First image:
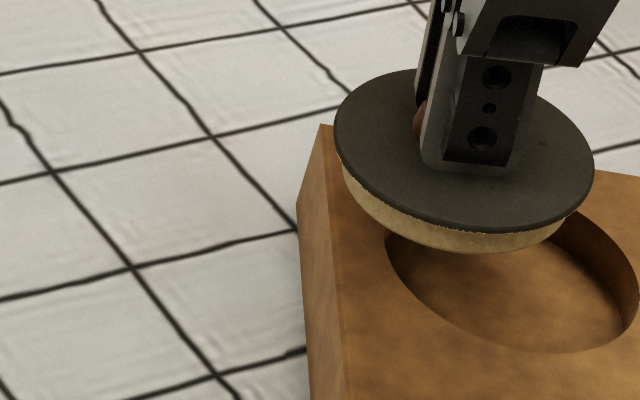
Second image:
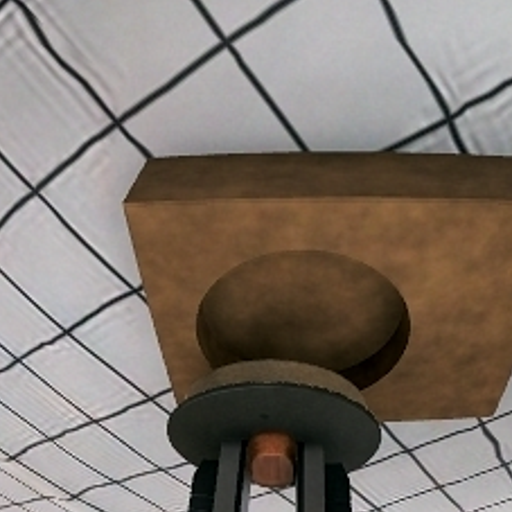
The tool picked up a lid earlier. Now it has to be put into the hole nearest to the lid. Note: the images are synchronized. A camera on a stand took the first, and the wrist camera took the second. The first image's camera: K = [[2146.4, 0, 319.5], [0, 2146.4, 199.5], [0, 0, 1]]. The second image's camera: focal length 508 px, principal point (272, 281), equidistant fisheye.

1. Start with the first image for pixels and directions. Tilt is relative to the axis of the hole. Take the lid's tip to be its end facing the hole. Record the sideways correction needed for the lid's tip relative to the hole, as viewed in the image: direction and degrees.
Left, 5°
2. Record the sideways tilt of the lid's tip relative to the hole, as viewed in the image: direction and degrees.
Right, 5°
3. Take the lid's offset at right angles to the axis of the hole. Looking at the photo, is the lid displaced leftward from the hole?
Yes
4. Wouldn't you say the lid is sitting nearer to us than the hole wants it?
No
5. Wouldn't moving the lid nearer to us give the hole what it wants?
Yes
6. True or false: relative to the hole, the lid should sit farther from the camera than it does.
False
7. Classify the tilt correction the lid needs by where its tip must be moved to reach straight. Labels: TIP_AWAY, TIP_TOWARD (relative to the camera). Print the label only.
TIP_TOWARD
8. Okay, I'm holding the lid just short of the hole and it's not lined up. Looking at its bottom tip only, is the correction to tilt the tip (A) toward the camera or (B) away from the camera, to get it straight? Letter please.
A
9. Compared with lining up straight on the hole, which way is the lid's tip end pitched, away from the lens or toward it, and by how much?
Away from the lens, 2°
